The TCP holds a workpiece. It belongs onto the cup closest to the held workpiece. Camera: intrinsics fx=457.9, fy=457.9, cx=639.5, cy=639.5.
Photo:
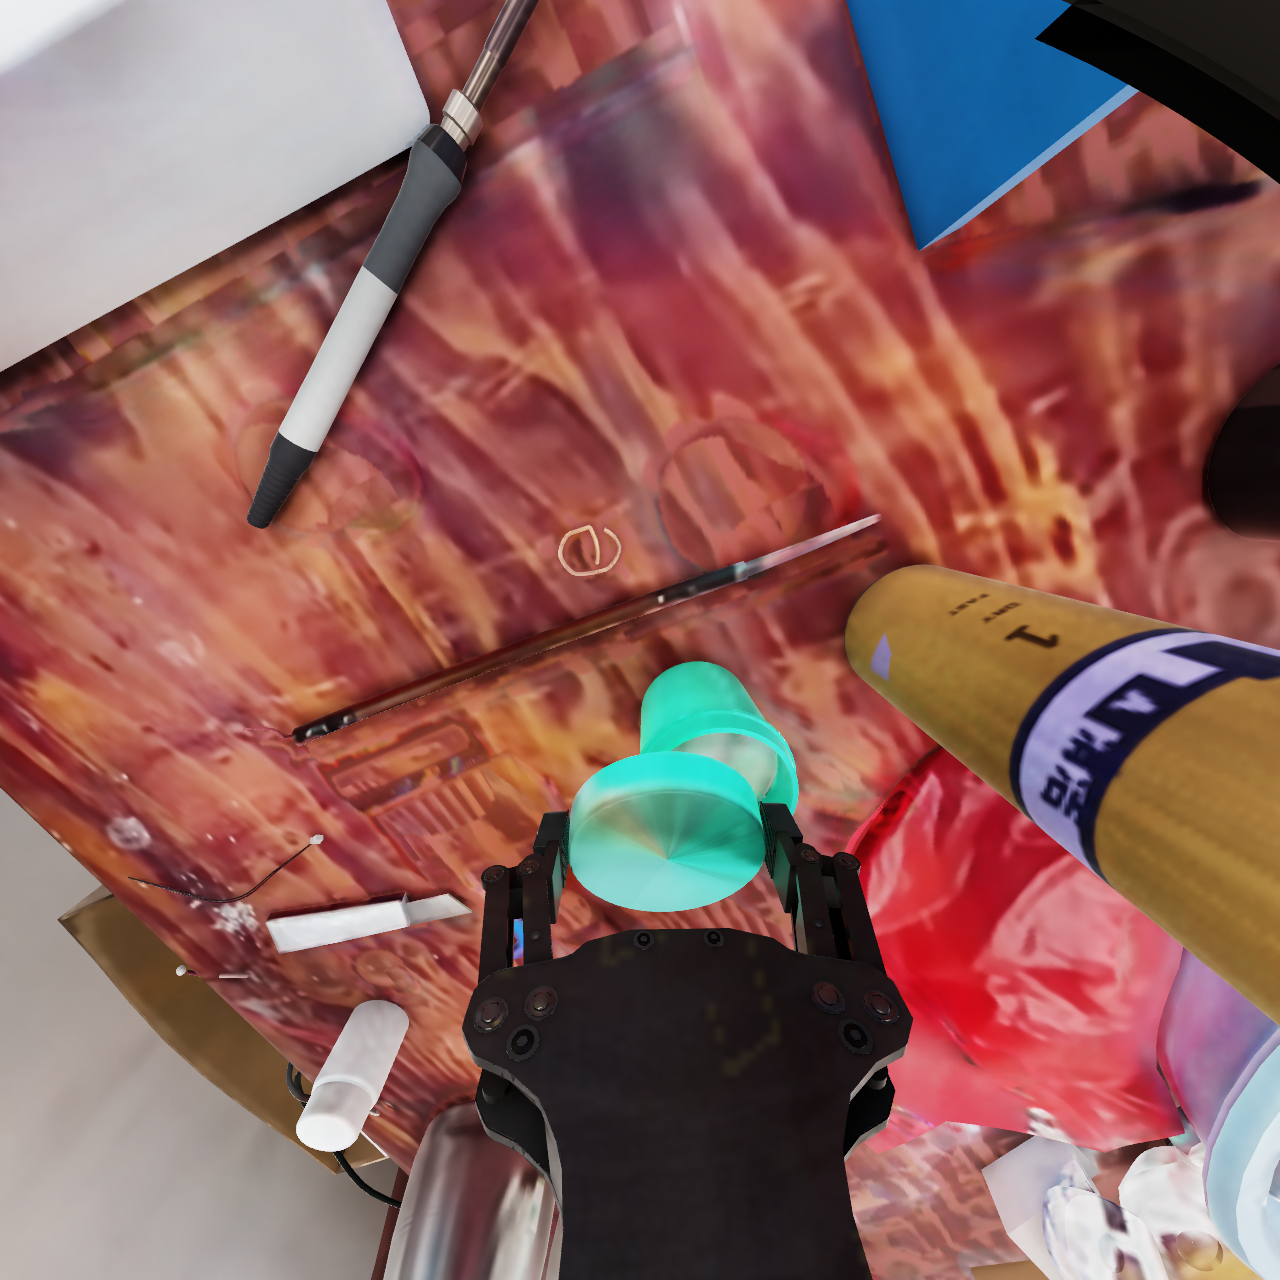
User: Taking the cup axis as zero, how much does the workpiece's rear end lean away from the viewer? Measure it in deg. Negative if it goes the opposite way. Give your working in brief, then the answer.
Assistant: Leading end at (664, 818)
10 mm back along its center line: (666, 844)
If it were straight, that would be at (666, 839)
The difference has a component of 5.6 px away from the viewer
At about 2.44 px/mm, that's 5.6 / 2.44 = 2.3 mm
Its rear end leans asin(2.3 / 10) = 13° that way, so its leading end points toward the viewer
So: 13
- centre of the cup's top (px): (719, 798)
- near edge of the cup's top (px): (707, 728)
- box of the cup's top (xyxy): [640, 727, 799, 861]
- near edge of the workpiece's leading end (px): (647, 752)
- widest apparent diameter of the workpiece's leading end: 188 px
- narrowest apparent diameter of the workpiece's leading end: 121 px
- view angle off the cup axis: 38°
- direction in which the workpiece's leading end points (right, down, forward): [-0.02, -0.52, 0.85]
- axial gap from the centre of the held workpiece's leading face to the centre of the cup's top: 9.5 mm
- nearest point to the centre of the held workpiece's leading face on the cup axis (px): (724, 815)
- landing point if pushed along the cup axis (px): (662, 801)
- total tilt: 14°
